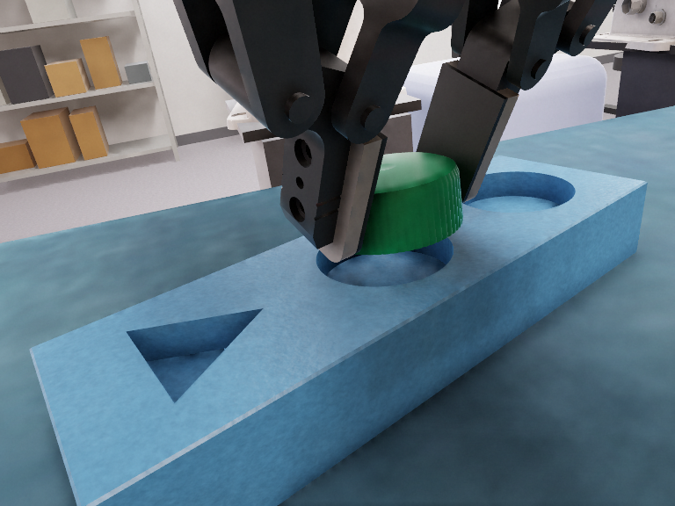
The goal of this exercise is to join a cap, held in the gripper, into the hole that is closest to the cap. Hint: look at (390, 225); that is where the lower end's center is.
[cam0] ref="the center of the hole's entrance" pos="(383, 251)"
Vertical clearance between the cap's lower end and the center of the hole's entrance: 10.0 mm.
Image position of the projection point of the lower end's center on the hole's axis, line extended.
(380, 222)
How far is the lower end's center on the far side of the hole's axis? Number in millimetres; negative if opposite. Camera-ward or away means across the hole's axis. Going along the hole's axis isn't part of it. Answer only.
-3.2
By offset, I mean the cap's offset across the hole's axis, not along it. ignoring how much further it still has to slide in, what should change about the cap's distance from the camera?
make it farther
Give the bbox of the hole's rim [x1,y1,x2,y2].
[316, 223, 453, 286]
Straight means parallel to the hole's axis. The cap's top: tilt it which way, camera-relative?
Toward the camera.
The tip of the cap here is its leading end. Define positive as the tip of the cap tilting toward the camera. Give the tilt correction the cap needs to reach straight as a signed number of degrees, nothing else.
-3.5
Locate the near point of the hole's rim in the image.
(386, 286)
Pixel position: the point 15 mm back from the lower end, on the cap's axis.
(384, 176)
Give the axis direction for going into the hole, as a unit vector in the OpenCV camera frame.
[0.12, 0.89, 0.45]
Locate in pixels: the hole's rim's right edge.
(452, 245)
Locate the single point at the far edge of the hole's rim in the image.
(381, 223)
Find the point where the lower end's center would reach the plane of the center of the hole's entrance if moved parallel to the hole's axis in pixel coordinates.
(393, 255)
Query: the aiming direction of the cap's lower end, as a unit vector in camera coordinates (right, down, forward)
[0.16, 0.91, 0.39]
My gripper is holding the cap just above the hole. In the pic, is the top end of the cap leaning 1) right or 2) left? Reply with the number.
2
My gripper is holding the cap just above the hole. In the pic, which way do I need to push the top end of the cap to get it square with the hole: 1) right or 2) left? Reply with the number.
1
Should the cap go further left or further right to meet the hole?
left
